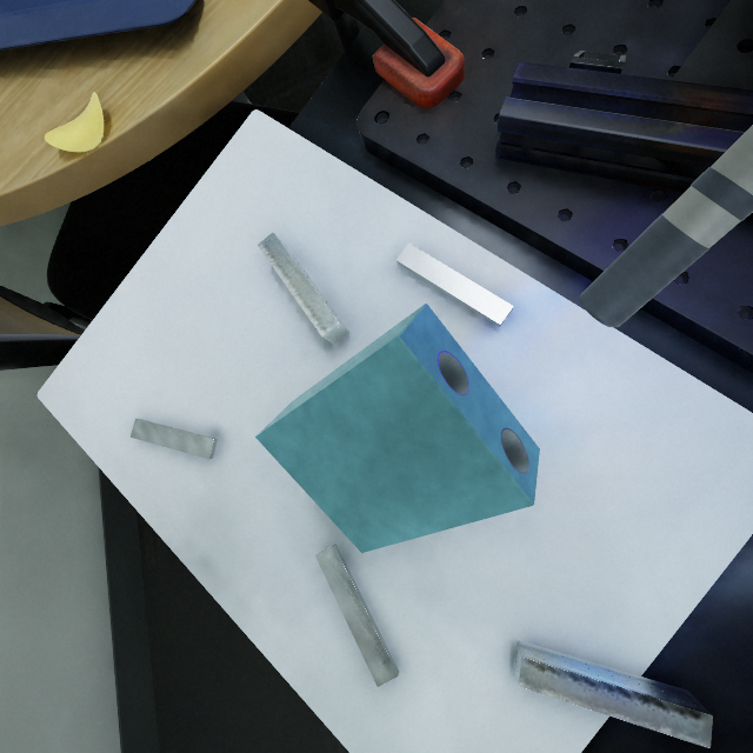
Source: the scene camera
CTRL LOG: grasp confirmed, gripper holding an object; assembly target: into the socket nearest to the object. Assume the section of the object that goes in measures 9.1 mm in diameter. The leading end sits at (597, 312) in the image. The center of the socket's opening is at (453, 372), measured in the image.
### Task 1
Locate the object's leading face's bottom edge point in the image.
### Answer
(616, 329)

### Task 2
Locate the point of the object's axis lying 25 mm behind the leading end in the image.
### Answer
(728, 191)

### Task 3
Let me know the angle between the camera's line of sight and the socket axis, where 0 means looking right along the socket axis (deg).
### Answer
63.1°

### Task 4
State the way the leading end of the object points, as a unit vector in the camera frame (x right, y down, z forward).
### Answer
[-0.44, 0.63, 0.65]

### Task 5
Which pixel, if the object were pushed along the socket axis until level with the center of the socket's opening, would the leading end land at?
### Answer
(460, 385)

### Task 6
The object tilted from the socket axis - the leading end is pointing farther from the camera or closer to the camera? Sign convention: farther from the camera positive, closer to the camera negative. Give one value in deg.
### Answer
+8.2

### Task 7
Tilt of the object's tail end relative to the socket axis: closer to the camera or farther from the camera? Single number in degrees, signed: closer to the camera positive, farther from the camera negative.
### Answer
+8.2

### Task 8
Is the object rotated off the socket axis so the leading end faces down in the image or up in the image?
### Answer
Down

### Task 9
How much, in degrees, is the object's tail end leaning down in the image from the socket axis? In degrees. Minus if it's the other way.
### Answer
-15.7
